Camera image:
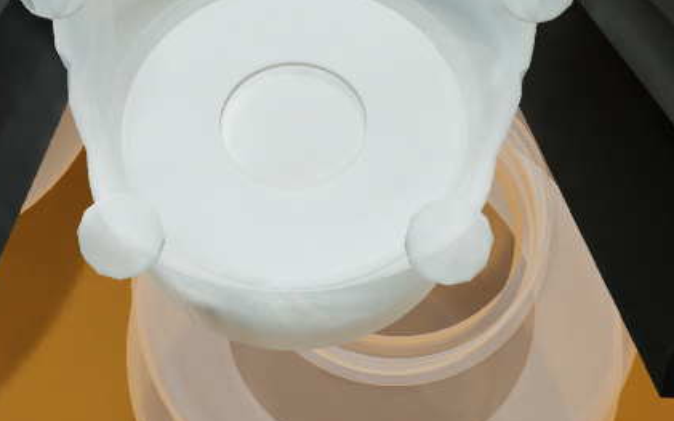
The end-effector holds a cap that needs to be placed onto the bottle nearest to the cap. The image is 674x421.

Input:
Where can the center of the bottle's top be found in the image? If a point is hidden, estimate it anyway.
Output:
[395, 202]

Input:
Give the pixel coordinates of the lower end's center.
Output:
[295, 190]

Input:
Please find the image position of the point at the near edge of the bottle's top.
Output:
[390, 354]

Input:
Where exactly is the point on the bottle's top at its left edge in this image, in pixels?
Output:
[243, 197]

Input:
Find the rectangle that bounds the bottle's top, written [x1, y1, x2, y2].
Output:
[244, 62, 549, 351]

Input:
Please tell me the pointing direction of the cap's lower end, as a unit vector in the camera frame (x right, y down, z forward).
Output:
[0.04, 0.36, 0.93]

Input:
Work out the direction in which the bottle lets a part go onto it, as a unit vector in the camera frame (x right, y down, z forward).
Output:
[0.05, 0.20, 0.98]

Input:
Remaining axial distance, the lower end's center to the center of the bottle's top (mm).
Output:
9.8 mm

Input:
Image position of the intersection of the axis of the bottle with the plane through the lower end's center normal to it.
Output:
[400, 178]

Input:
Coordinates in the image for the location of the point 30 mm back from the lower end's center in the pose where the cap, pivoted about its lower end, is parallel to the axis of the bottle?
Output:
[285, 90]

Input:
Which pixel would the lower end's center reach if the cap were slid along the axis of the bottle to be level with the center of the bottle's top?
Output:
[297, 214]

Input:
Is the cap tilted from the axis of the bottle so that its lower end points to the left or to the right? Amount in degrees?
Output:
Left, 0.3°

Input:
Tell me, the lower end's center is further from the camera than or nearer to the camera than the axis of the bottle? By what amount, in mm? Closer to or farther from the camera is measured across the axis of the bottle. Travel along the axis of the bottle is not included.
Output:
Nearer, 1.9 mm

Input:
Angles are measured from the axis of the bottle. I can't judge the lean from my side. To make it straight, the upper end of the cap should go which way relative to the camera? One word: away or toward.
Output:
toward

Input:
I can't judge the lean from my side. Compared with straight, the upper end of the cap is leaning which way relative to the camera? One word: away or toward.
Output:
away
